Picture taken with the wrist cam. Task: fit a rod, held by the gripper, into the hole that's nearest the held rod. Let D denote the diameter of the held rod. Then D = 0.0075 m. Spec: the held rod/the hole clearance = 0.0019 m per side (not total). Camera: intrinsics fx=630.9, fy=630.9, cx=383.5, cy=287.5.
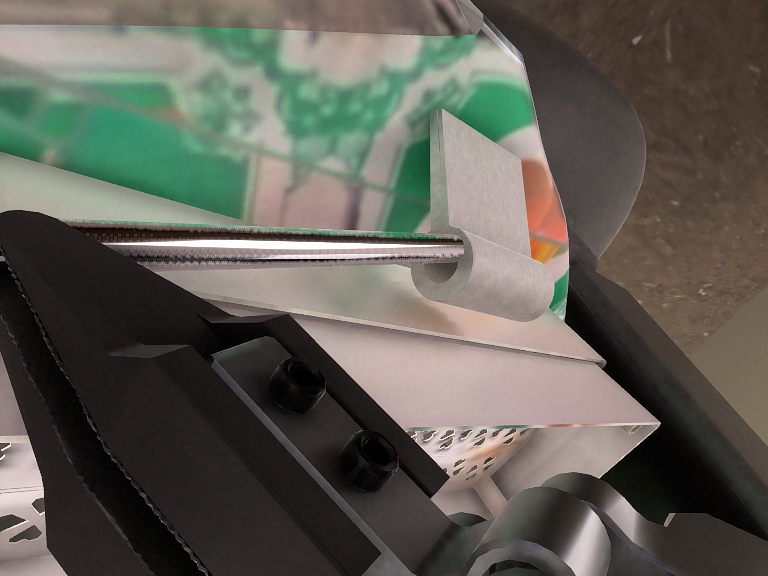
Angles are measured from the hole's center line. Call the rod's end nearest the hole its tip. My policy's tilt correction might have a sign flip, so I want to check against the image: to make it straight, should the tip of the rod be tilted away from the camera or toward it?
The tip should be tilted toward the camera.
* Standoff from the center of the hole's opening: 3.6 mm
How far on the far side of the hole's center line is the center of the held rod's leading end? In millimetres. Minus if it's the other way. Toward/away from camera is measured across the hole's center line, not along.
-4.7
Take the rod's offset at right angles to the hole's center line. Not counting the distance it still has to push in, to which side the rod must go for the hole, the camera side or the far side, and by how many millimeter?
To the far side, 4.7 mm.
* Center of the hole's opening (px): (440, 262)
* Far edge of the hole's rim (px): (425, 257)
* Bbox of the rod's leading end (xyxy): [440, 234, 464, 262]
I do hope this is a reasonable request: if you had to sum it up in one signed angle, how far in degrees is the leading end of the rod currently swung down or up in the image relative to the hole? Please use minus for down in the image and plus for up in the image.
+10°
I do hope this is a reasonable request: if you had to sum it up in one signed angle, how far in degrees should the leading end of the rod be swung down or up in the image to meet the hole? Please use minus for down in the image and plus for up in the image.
-10°
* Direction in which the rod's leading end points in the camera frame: [0.58, -0.05, 0.81]
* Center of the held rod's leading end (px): (452, 248)
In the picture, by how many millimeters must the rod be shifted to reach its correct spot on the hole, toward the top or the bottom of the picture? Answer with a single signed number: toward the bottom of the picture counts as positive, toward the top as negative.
+4.7 mm
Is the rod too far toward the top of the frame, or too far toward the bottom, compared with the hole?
Too far toward the top
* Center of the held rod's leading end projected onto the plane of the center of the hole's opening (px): (459, 251)
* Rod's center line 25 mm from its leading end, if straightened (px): (393, 226)
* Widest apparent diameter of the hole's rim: 41 px
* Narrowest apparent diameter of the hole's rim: 32 px
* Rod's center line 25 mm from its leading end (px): (400, 248)
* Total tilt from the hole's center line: 13°
